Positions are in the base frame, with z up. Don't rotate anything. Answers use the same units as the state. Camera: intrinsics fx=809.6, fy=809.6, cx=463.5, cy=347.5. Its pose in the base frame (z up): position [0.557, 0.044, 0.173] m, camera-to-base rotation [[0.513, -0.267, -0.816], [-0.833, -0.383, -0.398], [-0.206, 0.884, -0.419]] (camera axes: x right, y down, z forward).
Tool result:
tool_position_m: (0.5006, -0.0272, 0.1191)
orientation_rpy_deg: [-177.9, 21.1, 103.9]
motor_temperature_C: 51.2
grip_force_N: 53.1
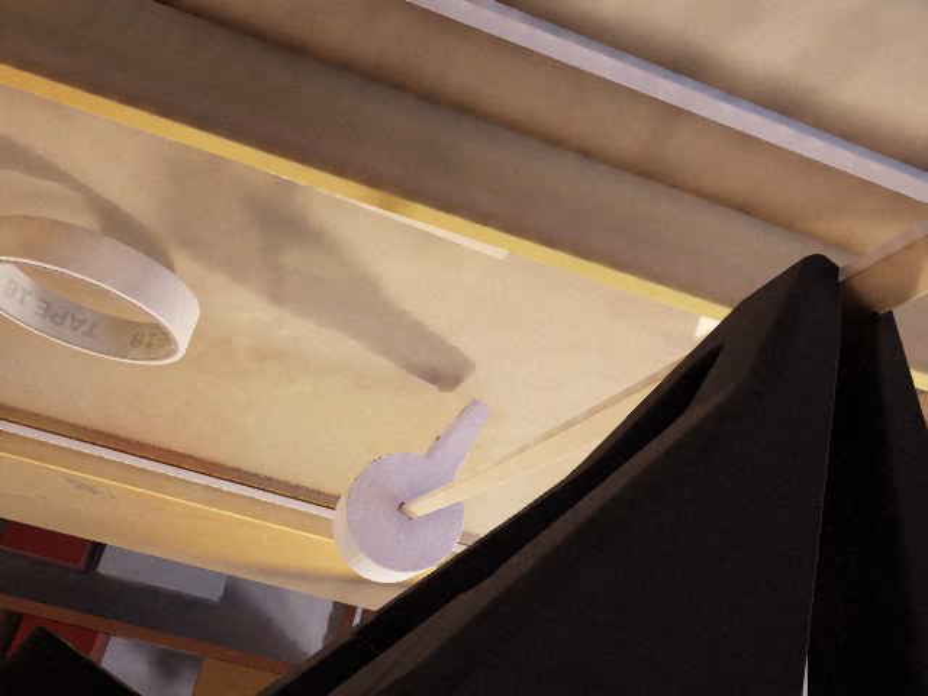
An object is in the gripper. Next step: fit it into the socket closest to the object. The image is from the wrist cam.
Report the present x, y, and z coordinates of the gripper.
(0.5006, -0.0272, 0.1191)

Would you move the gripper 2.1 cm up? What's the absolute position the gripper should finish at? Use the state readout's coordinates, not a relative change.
(0.5006, -0.0272, 0.1401)

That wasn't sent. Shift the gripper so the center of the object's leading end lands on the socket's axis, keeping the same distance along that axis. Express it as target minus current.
(-0.0001, 0.0003, -0.0005)
